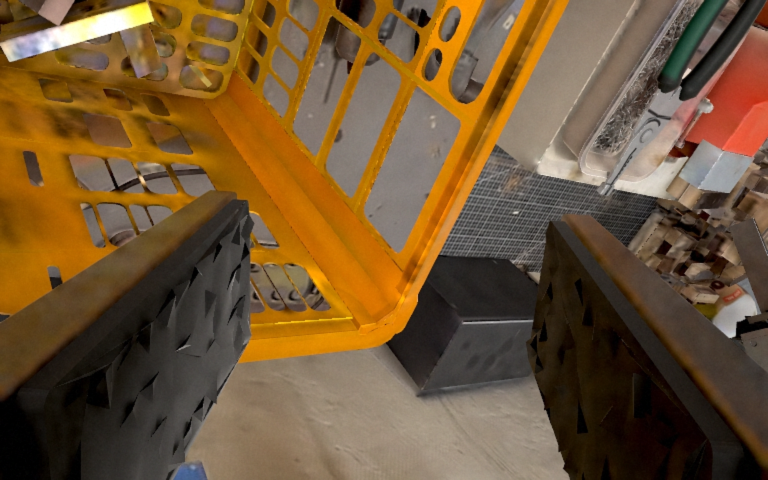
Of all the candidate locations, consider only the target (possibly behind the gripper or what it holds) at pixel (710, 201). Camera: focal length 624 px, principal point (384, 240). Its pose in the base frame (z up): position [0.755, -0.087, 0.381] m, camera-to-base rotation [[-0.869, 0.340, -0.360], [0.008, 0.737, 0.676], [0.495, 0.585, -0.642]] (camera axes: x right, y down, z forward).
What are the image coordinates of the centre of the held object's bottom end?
(739, 221)

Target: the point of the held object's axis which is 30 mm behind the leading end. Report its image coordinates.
(765, 238)

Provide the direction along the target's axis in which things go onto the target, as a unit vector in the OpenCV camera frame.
[-0.50, -0.58, 0.64]

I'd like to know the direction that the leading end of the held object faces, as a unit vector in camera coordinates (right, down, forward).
[-0.51, -0.58, 0.63]

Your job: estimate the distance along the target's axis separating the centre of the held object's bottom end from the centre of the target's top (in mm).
35.0 mm

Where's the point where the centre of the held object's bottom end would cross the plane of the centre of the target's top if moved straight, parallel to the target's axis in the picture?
(710, 202)

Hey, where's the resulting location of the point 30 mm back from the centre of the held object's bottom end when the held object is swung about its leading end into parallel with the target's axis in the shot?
(764, 238)

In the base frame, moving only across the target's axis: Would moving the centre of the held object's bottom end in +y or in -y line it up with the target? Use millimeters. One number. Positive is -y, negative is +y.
+2.3

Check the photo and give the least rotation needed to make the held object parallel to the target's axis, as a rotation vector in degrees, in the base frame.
[0, 1, 0]

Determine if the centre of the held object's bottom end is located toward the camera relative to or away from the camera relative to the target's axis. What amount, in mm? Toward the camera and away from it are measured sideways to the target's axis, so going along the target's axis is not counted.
Hard to tell from this view: somewhere between 2.0 mm toward and 10.0 mm away. A closer look or another angle would help.

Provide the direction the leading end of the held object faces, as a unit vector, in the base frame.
[0.02, -0.01, -1.00]

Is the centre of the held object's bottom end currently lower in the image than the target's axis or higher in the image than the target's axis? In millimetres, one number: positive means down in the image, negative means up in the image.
+1.3

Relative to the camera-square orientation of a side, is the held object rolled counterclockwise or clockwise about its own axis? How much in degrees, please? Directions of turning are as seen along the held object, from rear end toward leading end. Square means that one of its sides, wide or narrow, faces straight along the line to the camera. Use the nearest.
counterclockwise, 9 degrees
